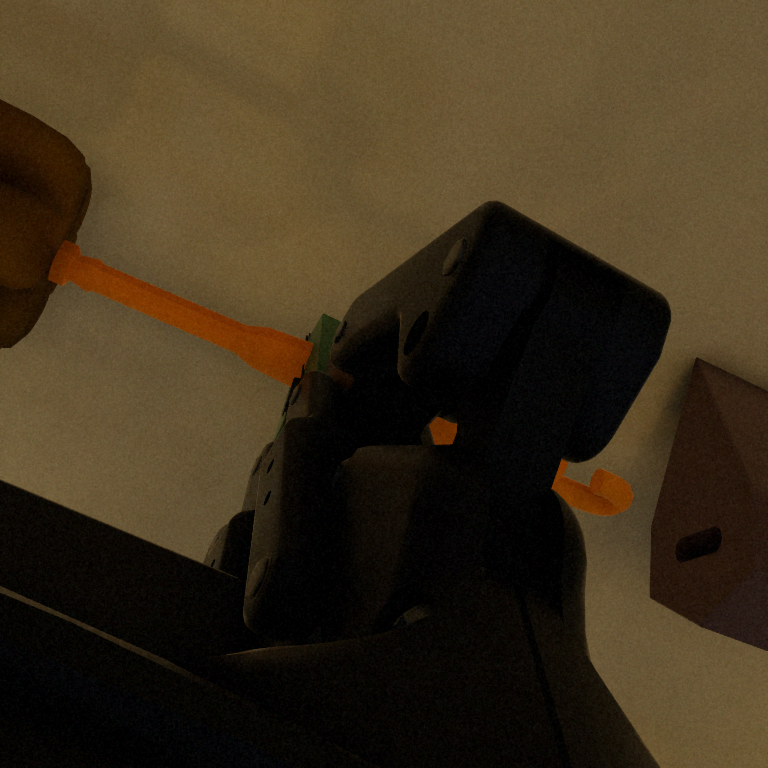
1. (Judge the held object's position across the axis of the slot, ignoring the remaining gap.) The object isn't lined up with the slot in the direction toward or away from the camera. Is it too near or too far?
Too near
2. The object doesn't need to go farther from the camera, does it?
Yes, it does.
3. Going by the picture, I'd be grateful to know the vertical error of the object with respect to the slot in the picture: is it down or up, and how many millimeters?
Up, 2.6 mm
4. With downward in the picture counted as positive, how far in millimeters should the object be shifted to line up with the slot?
+2.6 mm
